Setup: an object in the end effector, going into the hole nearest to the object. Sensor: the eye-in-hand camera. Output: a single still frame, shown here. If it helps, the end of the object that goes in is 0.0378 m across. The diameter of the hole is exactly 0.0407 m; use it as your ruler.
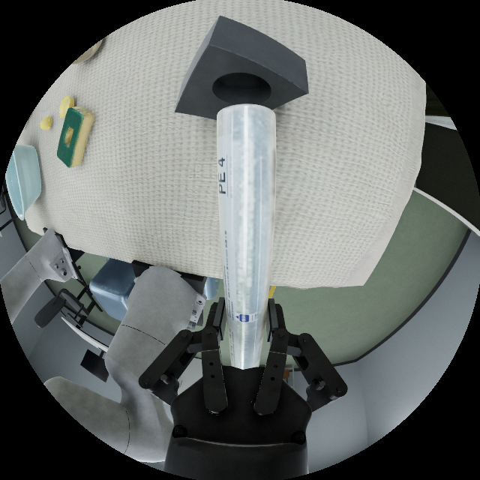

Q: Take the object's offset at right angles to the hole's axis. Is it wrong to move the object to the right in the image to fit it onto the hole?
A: Yes
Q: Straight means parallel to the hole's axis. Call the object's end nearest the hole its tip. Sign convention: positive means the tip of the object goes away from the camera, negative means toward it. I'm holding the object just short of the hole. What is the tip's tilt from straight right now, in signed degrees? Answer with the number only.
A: -9
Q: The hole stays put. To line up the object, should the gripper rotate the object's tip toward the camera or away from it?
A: Rotate the tip 9° away from the camera.
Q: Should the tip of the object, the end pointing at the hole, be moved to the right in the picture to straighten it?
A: Yes
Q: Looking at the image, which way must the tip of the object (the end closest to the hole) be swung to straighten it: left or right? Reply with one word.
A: right
